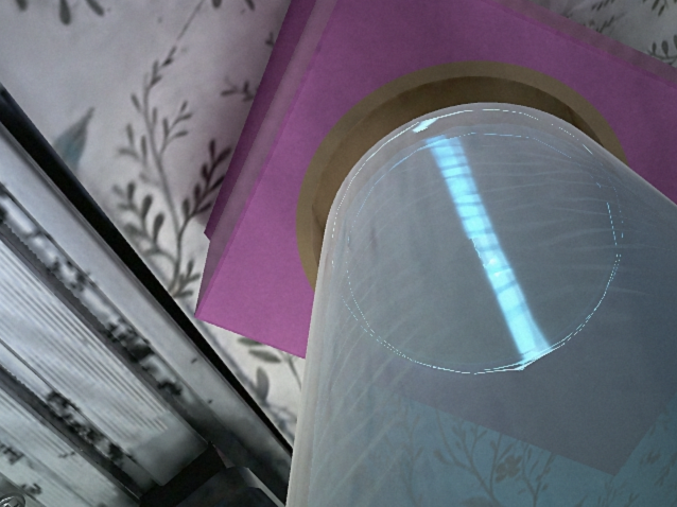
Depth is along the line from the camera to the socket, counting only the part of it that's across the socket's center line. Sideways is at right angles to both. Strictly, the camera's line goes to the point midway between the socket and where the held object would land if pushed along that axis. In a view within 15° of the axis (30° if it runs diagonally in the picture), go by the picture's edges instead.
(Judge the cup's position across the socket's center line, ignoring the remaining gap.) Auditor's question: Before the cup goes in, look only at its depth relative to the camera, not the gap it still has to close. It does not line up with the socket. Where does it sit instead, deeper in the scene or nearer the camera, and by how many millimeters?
Nearer the camera, 3.5 mm

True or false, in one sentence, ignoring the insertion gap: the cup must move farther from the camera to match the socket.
True, it must move farther from the camera.

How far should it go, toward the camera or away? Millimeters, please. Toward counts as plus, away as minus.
-3.5 mm
